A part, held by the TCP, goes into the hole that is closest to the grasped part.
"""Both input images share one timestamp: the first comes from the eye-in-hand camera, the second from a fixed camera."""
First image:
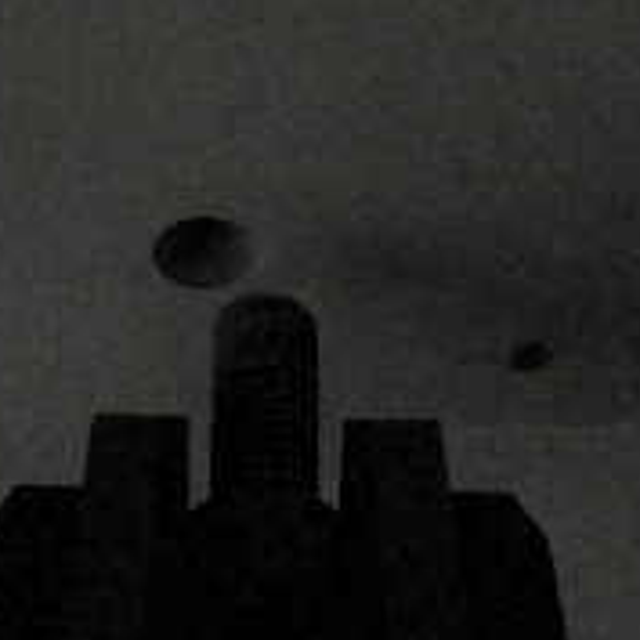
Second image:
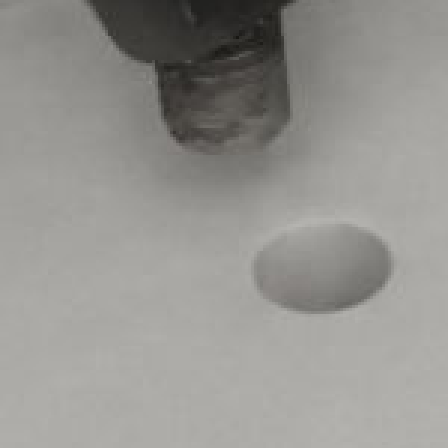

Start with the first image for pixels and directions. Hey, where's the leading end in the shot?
(266, 324)
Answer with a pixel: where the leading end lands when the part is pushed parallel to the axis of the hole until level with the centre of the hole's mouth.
(266, 228)
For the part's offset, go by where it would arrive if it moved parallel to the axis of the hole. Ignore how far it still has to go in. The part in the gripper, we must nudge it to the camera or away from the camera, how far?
Away from the camera, 3.4 mm.
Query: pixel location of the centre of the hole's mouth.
(206, 255)
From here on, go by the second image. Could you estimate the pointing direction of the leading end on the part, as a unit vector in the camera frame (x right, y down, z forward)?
[0.18, 0.75, 0.64]
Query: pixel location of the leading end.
(226, 115)
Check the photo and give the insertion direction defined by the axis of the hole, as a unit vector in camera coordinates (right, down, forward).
[0.19, 0.75, 0.63]
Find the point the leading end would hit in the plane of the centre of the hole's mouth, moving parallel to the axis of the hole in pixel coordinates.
(242, 238)
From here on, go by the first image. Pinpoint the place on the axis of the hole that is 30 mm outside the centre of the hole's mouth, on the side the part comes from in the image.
(196, 553)
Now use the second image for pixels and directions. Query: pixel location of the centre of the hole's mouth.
(321, 264)
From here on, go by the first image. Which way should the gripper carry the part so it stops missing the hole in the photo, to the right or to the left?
It should carry it to the left.
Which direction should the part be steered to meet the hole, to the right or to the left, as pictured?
It should be steered to the left.
